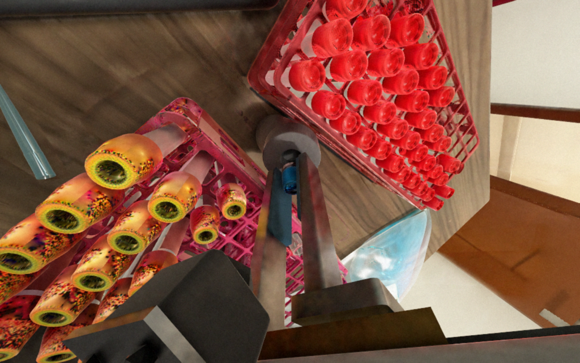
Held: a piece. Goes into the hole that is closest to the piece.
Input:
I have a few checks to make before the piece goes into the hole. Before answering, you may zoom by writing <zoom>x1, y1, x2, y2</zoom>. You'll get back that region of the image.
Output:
<zoom>250, 100, 350, 200</zoom>
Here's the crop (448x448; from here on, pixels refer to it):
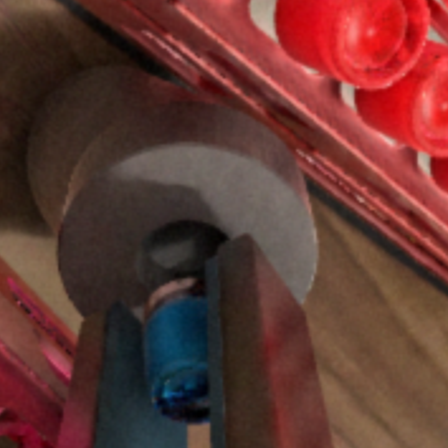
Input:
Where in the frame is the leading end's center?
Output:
[191, 315]
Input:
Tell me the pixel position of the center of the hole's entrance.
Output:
[187, 264]
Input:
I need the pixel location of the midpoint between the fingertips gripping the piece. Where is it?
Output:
[192, 320]
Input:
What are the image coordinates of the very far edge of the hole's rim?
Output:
[187, 306]
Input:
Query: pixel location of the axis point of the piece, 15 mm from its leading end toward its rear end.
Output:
[195, 378]
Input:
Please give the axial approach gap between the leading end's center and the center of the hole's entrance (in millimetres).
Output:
12.1 mm
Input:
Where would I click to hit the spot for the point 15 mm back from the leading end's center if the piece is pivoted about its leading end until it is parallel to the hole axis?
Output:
[192, 375]
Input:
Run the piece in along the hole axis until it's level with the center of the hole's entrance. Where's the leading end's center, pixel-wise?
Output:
[191, 273]
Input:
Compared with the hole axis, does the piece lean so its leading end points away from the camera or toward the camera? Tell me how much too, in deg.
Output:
toward, 3°
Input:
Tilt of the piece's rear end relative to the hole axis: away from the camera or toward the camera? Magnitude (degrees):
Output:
away, 3°
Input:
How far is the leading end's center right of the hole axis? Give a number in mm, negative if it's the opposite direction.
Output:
0.7
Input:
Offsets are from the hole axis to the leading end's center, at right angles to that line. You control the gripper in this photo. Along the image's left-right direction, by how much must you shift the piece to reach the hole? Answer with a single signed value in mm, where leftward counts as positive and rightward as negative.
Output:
+0.7 mm
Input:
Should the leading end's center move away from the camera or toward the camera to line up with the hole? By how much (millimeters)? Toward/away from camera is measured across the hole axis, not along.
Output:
toward, 1.9 mm
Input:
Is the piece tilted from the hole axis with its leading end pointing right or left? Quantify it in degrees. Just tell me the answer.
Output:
left, 2°
